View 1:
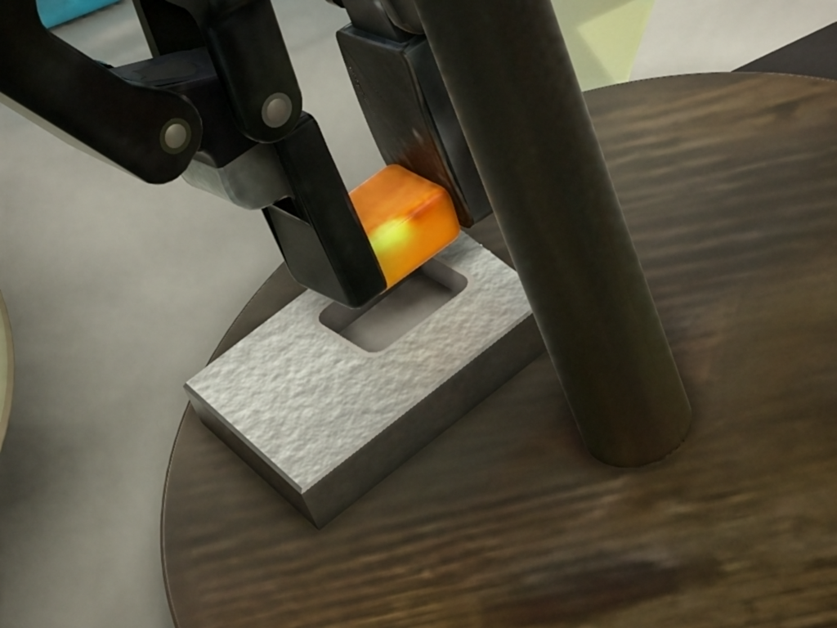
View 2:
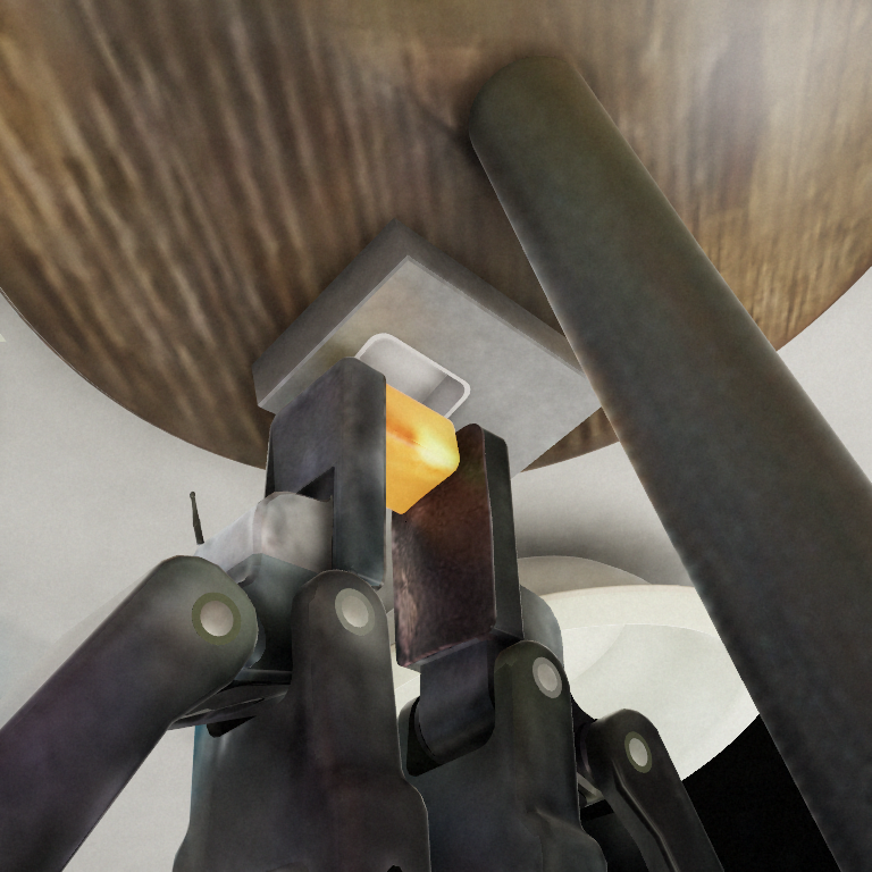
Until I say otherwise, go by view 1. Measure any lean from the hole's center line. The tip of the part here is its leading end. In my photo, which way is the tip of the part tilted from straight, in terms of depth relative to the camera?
Toward the camera

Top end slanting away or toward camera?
away

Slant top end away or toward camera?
toward

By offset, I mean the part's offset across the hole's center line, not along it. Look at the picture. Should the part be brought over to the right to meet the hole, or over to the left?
left

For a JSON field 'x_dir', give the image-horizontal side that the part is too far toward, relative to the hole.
right

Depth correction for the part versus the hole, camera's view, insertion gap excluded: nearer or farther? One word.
nearer

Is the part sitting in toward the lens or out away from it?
out

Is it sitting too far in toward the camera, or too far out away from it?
Too far out away from it
